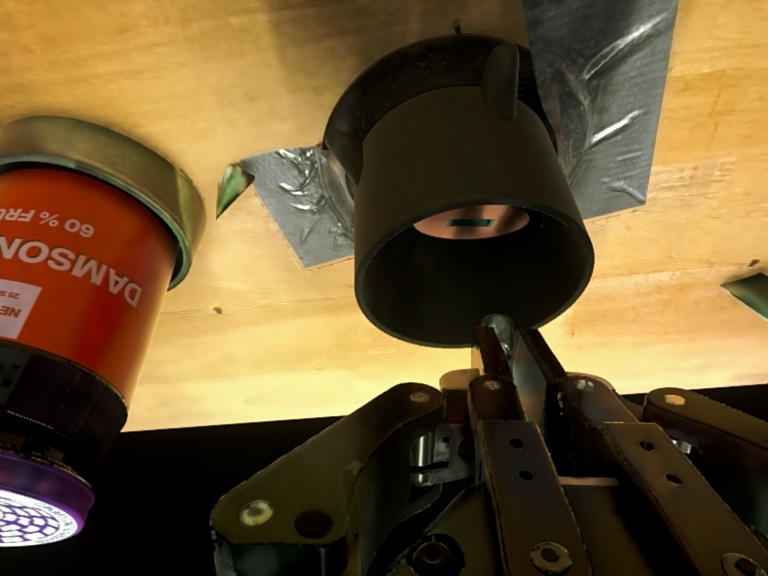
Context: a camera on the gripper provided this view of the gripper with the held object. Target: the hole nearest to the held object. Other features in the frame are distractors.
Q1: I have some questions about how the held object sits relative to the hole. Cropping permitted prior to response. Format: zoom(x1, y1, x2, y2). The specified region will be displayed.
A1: zoom(360, 160, 590, 390)
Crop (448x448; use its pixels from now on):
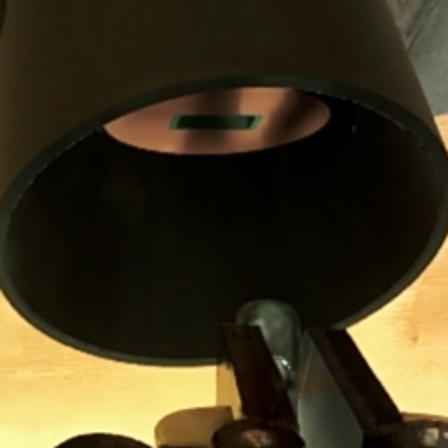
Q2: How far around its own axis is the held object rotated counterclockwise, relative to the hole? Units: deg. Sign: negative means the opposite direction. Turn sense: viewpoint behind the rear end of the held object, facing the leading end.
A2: -21.5
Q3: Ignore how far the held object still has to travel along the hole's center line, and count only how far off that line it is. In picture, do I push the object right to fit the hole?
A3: No
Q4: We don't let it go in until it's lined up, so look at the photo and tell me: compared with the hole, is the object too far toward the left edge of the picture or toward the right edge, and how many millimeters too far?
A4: Toward the right edge, 8.3 mm
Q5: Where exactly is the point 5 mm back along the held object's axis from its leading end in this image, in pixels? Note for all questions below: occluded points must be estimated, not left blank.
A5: (267, 330)
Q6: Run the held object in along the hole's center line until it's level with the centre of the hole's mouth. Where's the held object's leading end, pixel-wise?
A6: (260, 114)
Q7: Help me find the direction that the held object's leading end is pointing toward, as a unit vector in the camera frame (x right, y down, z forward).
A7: [0.02, -0.98, 0.20]
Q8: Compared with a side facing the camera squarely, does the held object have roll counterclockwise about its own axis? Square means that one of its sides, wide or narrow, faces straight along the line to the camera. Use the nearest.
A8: no
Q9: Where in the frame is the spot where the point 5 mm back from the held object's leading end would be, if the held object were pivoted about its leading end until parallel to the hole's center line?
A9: (268, 330)
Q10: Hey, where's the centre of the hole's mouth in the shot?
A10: (215, 122)
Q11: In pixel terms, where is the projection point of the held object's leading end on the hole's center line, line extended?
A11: (219, 304)
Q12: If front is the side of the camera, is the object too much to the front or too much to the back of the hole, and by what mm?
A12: Too much to the front, 3.2 mm.
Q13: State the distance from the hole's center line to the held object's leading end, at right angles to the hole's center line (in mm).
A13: 8.8 mm
